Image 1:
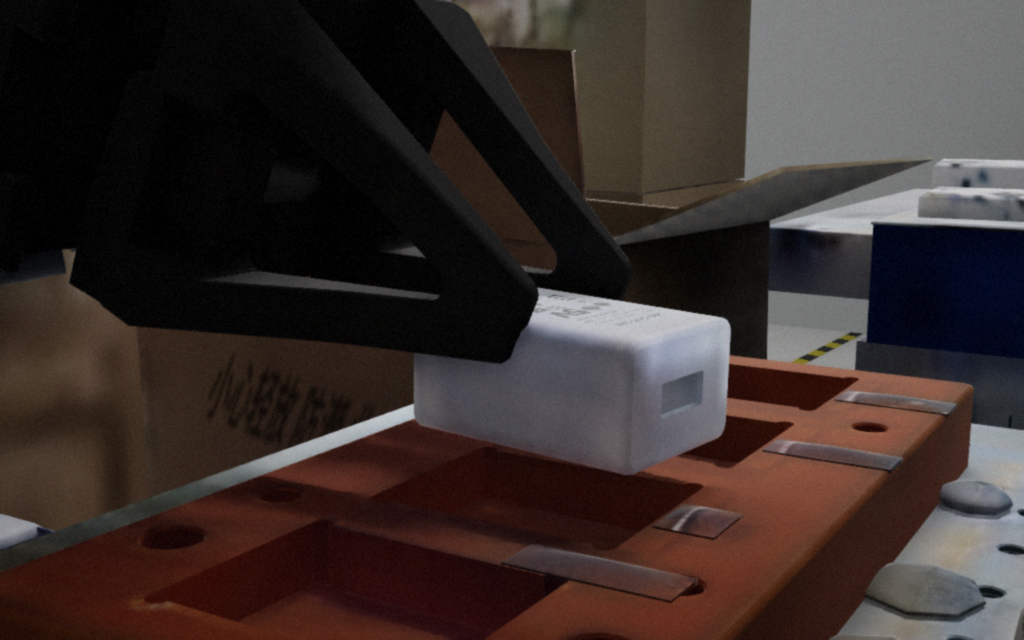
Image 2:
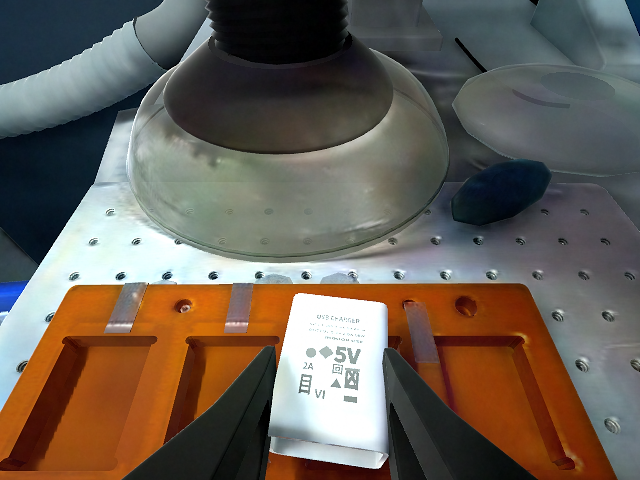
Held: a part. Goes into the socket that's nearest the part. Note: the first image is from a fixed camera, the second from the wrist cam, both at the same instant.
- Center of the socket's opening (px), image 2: (358, 395)
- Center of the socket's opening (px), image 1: (539, 491)
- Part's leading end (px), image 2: (331, 386)
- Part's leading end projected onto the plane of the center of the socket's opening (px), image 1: (569, 477)

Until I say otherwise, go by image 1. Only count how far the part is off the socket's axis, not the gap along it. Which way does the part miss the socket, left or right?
right

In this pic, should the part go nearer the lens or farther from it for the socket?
Nearer

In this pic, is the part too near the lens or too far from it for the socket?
Too far

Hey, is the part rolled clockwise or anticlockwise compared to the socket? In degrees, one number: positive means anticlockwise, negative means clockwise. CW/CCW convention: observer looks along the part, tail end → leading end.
-8

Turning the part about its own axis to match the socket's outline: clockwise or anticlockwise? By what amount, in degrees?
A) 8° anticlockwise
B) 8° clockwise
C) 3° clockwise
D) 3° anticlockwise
A
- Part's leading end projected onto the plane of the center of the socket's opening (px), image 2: (330, 393)

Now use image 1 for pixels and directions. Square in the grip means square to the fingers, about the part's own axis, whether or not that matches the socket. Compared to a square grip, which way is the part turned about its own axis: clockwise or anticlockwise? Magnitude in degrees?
6° clockwise
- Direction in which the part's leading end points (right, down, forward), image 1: [-0.01, 0.98, 0.19]
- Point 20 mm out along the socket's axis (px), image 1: (540, 380)
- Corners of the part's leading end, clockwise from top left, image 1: (416, 429), (526, 395), (727, 437), (626, 480)
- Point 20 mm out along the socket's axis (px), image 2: (364, 375)
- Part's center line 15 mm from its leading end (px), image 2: (333, 369)

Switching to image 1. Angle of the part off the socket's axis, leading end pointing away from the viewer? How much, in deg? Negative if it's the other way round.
0
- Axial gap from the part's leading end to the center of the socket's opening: 8.3 mm
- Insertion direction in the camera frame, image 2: [0.00, 0.66, 0.75]
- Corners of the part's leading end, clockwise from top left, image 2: (296, 322), (379, 332), (376, 469), (271, 453)
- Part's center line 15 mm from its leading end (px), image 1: (572, 352)

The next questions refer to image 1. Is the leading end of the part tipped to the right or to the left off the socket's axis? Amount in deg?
0°
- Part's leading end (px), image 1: (570, 433)
